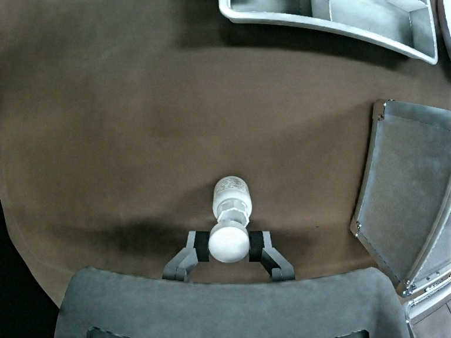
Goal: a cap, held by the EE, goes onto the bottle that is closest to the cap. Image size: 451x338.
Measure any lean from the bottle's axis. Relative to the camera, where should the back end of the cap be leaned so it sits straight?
Away from the camera
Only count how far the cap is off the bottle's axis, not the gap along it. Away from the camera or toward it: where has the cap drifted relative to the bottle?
Away from it
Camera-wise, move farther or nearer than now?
Nearer
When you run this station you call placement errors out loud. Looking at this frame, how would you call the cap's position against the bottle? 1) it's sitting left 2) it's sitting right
1
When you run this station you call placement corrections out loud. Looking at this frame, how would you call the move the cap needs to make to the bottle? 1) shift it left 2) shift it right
2
